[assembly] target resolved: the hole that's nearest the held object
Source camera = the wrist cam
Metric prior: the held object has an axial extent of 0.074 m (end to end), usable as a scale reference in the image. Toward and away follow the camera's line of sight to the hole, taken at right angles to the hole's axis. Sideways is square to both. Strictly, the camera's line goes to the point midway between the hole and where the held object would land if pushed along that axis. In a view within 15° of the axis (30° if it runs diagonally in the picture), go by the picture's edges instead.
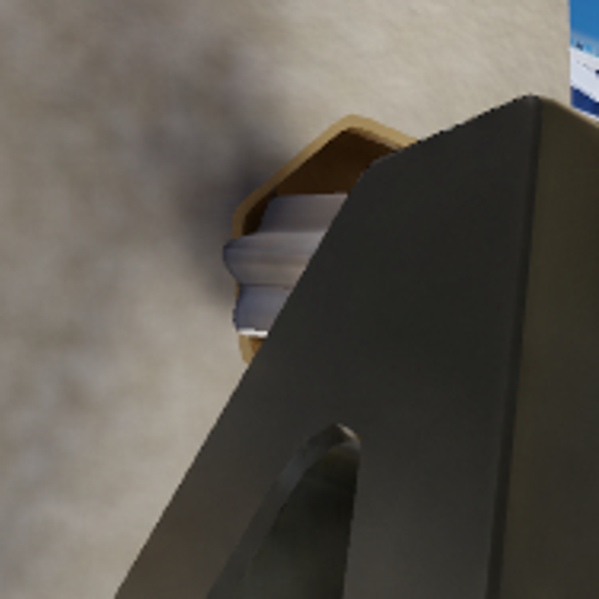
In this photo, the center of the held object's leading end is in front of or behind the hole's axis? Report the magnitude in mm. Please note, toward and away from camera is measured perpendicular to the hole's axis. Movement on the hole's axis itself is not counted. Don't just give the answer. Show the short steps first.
Leading end at [285, 276], hole at [356, 261]
Gap along the axis ≈ 1.0 mm
Pushed straight in, it lands at [275, 271]
Its miss has a component of 69.3 px toward the viewer
Scale that way ≈ 16.01 px/mm
Offset = 69.3 / 16.01 = 4.3 mm
Answer: In front, 4.3 mm

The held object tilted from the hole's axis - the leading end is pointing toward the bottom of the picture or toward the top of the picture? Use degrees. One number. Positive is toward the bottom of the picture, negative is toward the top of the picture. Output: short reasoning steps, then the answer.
Leading end at [285, 276]
10 mm back along its center line: [380, 277]
If it were straight, that would be at [388, 324]
The difference has a component of 39.4 px toward the top of the picture
At about 20.68 px/mm, that's 39.4 / 20.68 = 1.9 mm
Its rear end leans asin(1.9 / 10) = 11° that way, so its leading end points toward the bottom of the picture
Answer: +11

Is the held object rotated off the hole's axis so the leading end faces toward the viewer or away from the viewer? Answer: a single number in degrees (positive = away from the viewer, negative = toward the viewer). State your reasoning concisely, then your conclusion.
Leading end at [285, 276]
10 mm back along its center line: [380, 277]
If it were straight, that would be at [388, 324]
The difference has a component of 23.2 px toward the viewer
At about 16.89 px/mm, that's 23.2 / 16.89 = 1.4 mm
Its rear end leans asin(1.4 / 10) = 8° that way, so its leading end points away from the viewer
Answer: +8

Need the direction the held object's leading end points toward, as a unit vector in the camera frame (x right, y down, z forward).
[-0.48, 0.01, 0.88]

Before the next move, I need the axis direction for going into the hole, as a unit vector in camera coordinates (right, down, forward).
[-0.52, -0.22, 0.83]

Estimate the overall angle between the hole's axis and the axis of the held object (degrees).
14 degrees

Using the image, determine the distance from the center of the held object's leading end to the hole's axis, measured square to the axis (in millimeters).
4.9 mm
